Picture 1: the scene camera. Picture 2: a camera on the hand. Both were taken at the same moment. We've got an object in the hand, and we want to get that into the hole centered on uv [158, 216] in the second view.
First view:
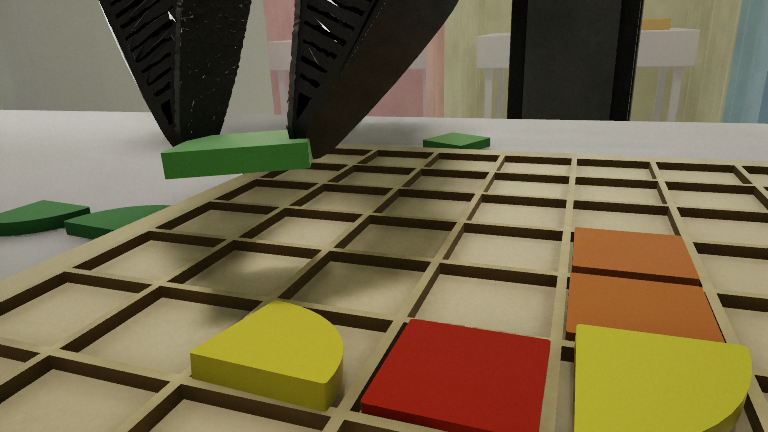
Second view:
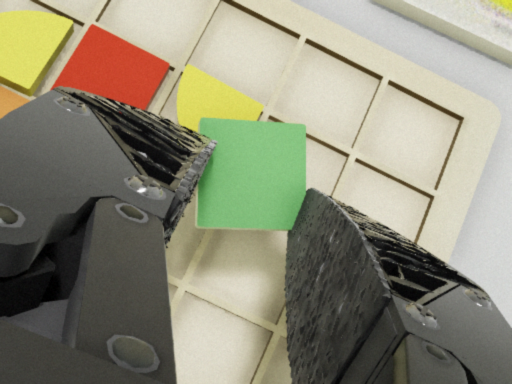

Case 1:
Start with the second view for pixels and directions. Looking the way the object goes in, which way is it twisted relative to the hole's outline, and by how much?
Counterclockwise, 24°

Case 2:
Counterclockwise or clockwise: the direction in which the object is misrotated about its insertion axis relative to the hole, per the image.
counterclockwise

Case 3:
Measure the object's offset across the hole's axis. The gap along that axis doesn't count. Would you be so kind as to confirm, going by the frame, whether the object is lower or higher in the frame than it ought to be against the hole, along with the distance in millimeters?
Higher, 5 mm

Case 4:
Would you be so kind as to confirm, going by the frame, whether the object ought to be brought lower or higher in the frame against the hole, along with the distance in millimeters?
Lower, 5 mm

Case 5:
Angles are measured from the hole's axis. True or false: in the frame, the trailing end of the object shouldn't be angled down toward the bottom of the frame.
True

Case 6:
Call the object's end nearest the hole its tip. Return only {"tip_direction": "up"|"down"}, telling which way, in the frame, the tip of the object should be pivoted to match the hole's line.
{"tip_direction": "down"}

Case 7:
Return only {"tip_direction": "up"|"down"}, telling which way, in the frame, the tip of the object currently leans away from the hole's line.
{"tip_direction": "up"}

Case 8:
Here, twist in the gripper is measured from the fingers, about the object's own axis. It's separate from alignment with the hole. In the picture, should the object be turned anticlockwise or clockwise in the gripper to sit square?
clockwise

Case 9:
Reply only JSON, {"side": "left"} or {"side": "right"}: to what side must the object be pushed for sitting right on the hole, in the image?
{"side": "left"}
